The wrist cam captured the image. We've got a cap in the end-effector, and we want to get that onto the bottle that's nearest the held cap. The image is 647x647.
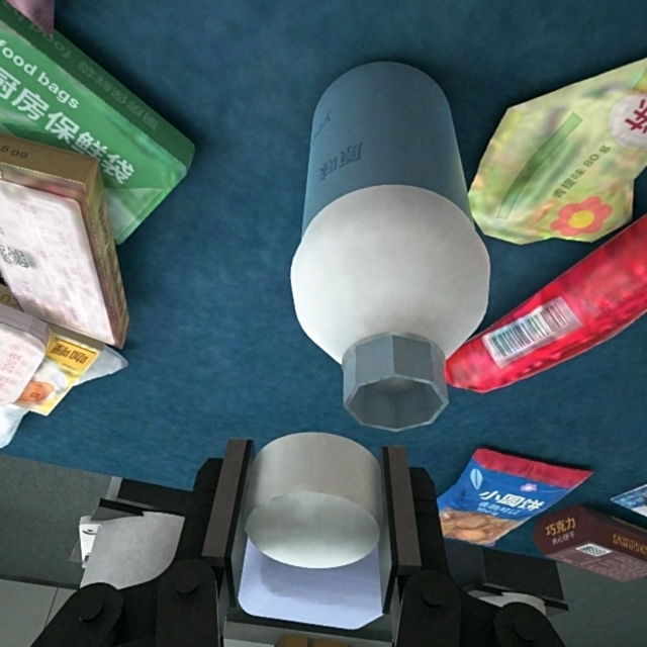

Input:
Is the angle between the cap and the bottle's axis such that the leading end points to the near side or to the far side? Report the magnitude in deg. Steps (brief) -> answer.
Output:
If it were straight, the cap would be seen about 64° from end-on
It's seen about 53° from end-on
Its back end leans 64 - 53 = 11° to the near side, so its leading end points to the far side
So: 11 degrees to the far side
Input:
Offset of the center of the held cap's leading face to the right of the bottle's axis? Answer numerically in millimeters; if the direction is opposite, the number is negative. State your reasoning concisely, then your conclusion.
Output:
Leading end at [316, 475], bottle at [395, 404]
Gap along the axis ≈ 20.0 mm
Pushed straight on, it lands at [319, 414]
Its miss has a component of 75.4 px left
Scale that way ≈ 3.38 px/mm
Offset = 75.4 / 3.38 = 22.3 mm
So: -22.3
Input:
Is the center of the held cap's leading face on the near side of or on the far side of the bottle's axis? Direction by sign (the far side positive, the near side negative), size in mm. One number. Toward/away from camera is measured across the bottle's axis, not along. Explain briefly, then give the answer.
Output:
Leading end at [316, 475], bottle at [395, 404]
Gap along the axis ≈ 20.0 mm
Pushed straight on, it lands at [319, 414]
Its miss has a component of 10.3 px to the far side
Scale that way ≈ 1.84 px/mm
Offset = 10.3 / 1.84 = 5.6 mm
So: 5.6
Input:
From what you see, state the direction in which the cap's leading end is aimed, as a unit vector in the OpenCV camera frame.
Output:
[0.05, -0.61, 0.79]
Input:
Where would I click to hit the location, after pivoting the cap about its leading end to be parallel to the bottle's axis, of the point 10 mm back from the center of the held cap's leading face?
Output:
[314, 510]
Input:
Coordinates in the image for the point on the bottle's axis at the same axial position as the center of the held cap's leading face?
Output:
[398, 467]
